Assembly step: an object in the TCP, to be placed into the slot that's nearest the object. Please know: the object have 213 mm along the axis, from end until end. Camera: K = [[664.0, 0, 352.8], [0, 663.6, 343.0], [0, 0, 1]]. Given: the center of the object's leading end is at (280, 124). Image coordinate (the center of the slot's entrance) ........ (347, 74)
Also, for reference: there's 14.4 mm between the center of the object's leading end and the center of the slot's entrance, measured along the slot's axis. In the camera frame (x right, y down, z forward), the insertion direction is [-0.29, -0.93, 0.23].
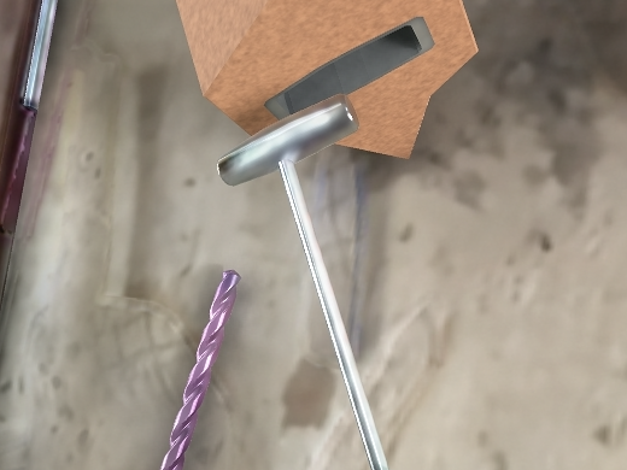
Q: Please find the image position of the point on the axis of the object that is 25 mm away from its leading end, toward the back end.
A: (307, 209)
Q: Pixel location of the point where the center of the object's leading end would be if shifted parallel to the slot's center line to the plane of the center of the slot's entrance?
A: (265, 77)
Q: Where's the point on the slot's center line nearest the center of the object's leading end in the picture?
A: (363, 117)
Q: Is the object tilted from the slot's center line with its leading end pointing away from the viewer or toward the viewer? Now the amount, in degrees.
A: 1 deg toward
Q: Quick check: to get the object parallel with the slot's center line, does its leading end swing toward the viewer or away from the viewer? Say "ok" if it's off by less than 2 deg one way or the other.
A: ok
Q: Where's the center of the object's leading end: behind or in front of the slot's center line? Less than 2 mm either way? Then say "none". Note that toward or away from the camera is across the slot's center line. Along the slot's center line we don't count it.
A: In front
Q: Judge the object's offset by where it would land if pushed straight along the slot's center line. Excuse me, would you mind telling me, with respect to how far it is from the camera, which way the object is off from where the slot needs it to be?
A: Too near the camera
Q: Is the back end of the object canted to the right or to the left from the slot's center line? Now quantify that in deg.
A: 0 deg
